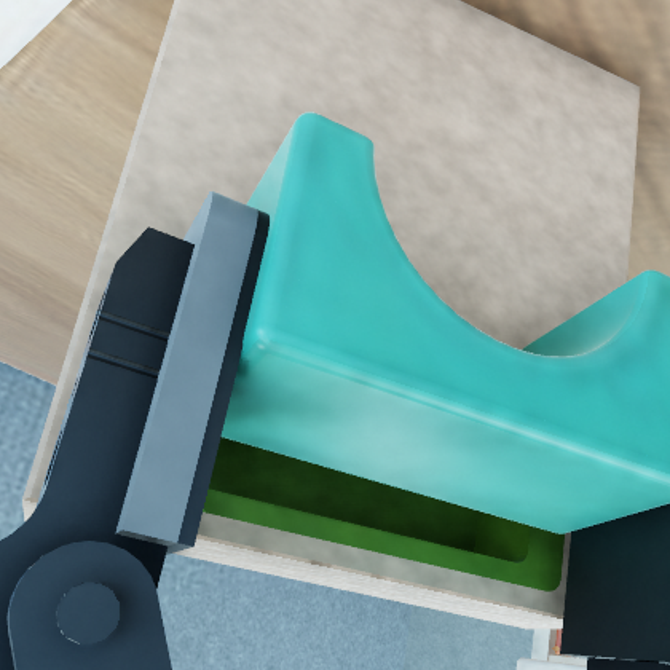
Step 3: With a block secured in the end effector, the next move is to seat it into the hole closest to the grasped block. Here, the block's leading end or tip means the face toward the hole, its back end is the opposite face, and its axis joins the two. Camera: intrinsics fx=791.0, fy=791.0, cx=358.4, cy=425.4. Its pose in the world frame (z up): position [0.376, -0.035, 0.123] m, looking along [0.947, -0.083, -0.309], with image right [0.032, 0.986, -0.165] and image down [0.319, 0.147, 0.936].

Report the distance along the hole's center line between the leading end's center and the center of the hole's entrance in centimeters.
0.58 cm
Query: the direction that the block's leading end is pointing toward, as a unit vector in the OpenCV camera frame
[-0.44, 0.30, 0.85]
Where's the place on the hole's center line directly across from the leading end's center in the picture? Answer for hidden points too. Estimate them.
(377, 411)
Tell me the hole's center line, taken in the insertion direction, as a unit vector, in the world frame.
[0.92, -0.40, 0.00]
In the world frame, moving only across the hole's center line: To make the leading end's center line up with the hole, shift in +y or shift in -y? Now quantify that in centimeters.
-y, 0.28 cm
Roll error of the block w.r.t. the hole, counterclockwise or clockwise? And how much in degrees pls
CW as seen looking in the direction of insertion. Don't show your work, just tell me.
0.0 deg
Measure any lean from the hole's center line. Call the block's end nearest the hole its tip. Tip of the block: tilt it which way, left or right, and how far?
4.6° to the right
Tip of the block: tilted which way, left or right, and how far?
4.6° to the left
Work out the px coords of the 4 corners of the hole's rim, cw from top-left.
(185, 264), (544, 381), (526, 565), (131, 470)
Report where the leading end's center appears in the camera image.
(400, 393)
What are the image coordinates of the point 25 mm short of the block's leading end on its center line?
(501, 323)
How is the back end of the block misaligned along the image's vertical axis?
Tilted up
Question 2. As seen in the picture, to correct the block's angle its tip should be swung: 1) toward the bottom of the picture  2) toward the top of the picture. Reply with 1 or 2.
2
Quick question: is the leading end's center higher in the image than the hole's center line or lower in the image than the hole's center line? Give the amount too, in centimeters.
Higher, 0.30 cm
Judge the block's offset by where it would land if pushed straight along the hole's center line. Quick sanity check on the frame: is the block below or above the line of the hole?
Above
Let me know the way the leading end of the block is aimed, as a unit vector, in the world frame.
[0.89, -0.46, 0.09]
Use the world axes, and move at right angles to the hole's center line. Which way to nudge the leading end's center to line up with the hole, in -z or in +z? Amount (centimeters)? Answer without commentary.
+z, 0.36 cm
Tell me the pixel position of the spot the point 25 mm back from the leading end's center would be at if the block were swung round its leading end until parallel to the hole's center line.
(488, 336)
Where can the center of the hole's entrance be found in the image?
(362, 420)
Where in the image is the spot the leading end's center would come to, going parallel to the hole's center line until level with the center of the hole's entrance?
(384, 404)
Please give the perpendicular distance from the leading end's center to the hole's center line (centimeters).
0.47 cm
